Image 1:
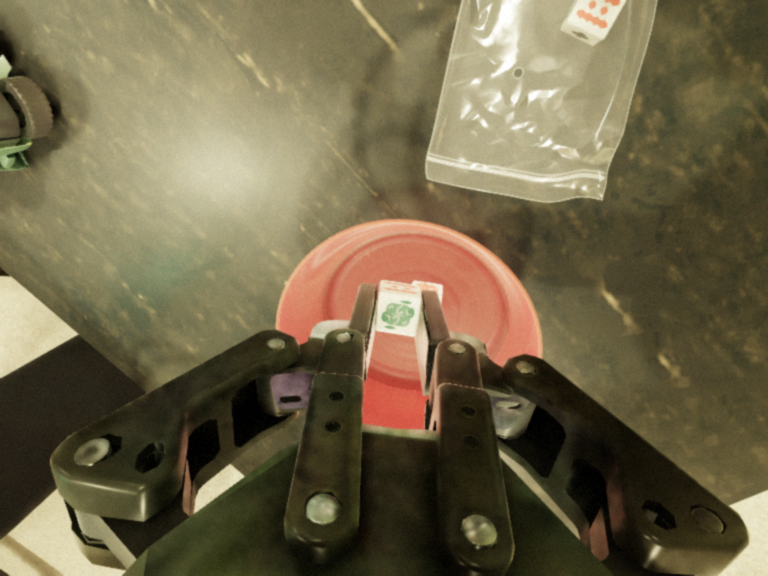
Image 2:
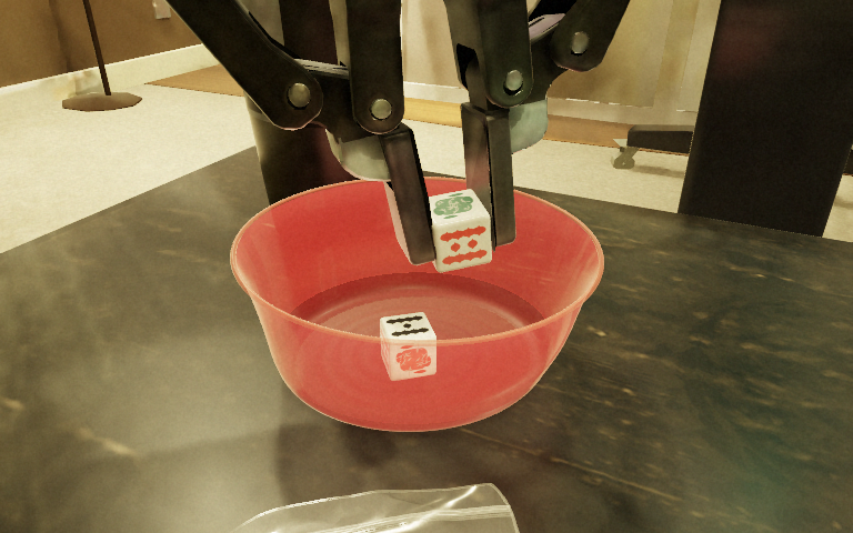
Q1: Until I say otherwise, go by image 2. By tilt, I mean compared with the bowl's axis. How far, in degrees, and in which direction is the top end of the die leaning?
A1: 6° to the left

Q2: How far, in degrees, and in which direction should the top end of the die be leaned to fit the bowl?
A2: 6° to the right

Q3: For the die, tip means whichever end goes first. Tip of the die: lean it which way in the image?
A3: Left

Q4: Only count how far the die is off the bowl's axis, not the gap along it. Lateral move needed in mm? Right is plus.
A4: -12.0 mm

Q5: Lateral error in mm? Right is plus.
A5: 12.0 mm

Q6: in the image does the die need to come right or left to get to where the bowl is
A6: left

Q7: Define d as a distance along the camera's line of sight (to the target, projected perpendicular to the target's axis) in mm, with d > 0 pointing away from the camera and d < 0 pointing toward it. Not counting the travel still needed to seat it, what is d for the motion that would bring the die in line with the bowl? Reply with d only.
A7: 25.9

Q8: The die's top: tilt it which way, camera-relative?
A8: Away from the camera.
